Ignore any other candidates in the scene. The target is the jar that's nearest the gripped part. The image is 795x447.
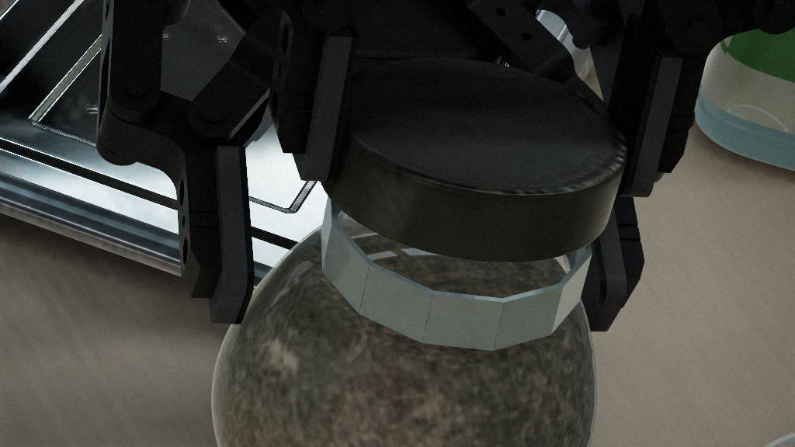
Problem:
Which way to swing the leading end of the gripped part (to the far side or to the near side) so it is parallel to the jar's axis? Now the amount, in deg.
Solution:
Far side, 7.5°
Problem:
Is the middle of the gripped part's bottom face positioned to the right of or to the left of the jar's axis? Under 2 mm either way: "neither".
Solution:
neither
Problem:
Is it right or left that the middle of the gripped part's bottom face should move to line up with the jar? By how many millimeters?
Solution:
Right, 0.9 mm
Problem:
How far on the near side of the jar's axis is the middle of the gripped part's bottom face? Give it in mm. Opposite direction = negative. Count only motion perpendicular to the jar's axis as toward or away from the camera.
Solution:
-4.2
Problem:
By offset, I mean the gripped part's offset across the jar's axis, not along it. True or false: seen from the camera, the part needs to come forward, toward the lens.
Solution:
True
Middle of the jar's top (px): [461, 216]
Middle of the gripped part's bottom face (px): [463, 188]
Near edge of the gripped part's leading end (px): [446, 257]
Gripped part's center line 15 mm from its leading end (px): [474, 130]
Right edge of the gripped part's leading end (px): [609, 217]
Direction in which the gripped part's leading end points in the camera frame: [-0.16, 0.87, 0.47]
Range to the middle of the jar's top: 63.1 cm
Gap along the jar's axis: 4.8 mm
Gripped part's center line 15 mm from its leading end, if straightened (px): [476, 135]
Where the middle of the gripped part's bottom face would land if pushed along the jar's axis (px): [459, 205]
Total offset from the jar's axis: 4.3 mm
